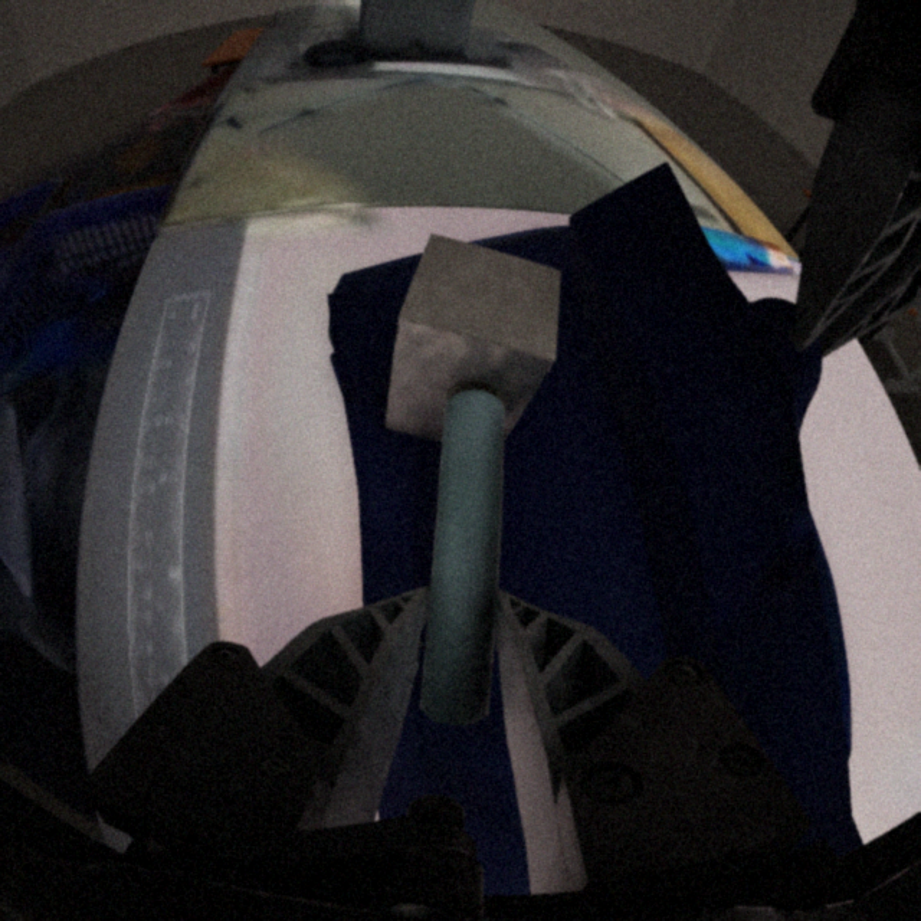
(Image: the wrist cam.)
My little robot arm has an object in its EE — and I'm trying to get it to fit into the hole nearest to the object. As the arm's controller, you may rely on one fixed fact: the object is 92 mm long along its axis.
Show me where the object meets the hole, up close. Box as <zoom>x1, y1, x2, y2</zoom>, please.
<zoom>290, 340, 570, 620</zoom>
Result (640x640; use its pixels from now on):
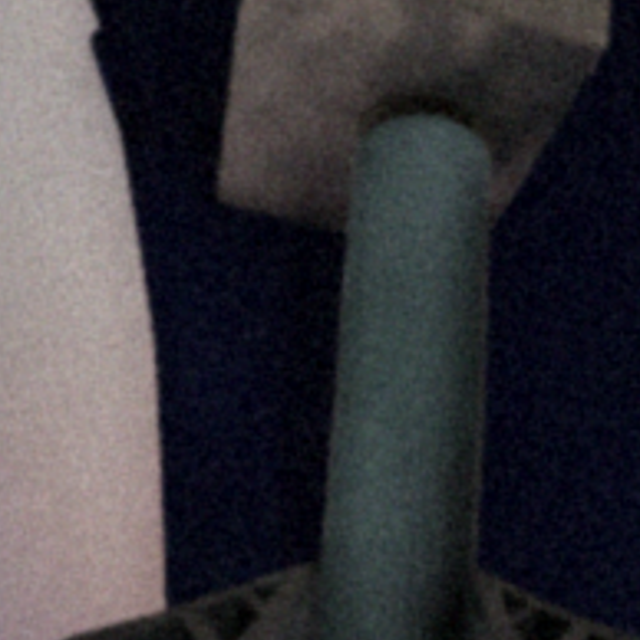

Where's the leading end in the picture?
(423, 134)

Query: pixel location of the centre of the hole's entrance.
(425, 135)

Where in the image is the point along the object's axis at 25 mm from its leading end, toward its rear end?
(412, 313)

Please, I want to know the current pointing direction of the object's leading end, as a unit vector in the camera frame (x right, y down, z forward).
[0.07, -0.94, 0.34]

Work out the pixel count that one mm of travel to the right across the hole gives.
7.4

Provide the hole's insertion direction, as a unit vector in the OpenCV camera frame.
[0.18, -0.88, 0.45]

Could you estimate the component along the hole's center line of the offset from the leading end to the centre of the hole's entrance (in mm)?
1

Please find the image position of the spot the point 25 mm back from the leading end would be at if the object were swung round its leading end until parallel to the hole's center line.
(390, 302)

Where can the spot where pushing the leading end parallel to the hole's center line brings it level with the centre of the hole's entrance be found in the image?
(425, 126)

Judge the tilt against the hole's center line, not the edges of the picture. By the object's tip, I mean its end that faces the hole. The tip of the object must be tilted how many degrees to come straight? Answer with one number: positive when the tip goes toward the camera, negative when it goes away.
-6°

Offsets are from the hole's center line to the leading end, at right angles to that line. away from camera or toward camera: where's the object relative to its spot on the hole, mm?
toward camera, 2 mm

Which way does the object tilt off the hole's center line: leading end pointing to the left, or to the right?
Left

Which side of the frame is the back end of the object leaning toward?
Right
